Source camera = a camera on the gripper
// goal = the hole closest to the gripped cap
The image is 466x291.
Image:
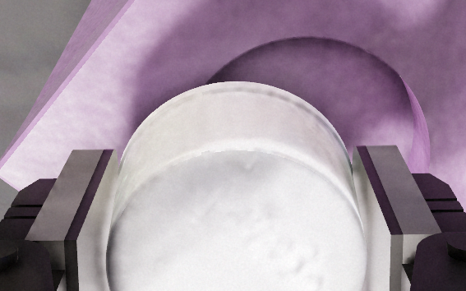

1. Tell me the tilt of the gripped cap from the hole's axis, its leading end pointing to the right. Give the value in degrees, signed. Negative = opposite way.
1.4

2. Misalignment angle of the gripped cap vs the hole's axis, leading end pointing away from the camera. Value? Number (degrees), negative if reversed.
-5.5

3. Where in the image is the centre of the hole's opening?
(304, 160)

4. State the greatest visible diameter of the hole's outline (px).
255 px

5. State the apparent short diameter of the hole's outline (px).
238 px

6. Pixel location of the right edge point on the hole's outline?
(429, 139)

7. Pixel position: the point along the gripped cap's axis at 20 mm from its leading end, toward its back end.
(237, 255)

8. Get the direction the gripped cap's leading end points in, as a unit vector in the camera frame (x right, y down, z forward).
[-0.04, -0.31, 0.95]

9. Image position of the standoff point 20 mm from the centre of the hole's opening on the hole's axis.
(316, 206)

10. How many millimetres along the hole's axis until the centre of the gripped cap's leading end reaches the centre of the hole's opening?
6 mm

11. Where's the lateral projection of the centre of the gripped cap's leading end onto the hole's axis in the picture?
(307, 173)

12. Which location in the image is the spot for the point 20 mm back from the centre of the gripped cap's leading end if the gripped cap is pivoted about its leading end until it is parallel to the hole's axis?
(238, 243)

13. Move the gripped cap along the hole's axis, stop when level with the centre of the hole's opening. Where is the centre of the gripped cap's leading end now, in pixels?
(234, 177)

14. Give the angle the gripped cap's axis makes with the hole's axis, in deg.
5.6°
